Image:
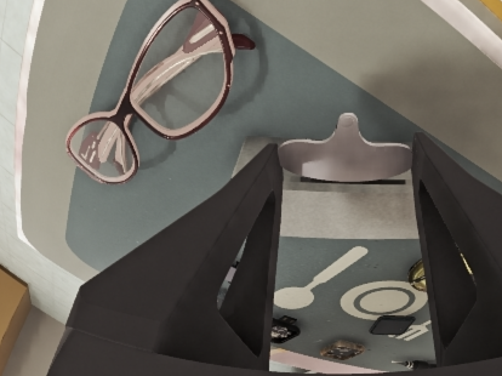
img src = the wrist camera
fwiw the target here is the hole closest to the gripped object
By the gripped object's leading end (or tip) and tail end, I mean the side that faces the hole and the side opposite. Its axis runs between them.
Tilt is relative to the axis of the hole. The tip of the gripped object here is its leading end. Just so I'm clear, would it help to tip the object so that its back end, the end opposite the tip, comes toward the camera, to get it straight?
No

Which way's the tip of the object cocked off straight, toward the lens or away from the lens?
Away

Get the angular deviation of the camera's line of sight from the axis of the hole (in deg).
46°

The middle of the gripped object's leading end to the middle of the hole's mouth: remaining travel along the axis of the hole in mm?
24.1 mm

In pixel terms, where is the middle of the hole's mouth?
x=353, y=181

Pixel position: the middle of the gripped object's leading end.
x=343, y=180

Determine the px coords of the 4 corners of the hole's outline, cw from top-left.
x=300, y=177, x=405, y=179, x=406, y=184, x=299, y=181

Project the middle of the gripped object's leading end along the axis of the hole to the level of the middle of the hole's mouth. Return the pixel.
x=341, y=226

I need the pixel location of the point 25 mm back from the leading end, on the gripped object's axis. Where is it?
x=347, y=120

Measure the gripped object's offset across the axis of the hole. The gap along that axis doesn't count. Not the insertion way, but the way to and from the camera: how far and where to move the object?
25.1 mm farther from the camera

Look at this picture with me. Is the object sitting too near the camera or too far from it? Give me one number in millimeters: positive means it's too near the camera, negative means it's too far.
+25.1 mm

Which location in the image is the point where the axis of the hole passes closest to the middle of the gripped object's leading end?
x=356, y=136
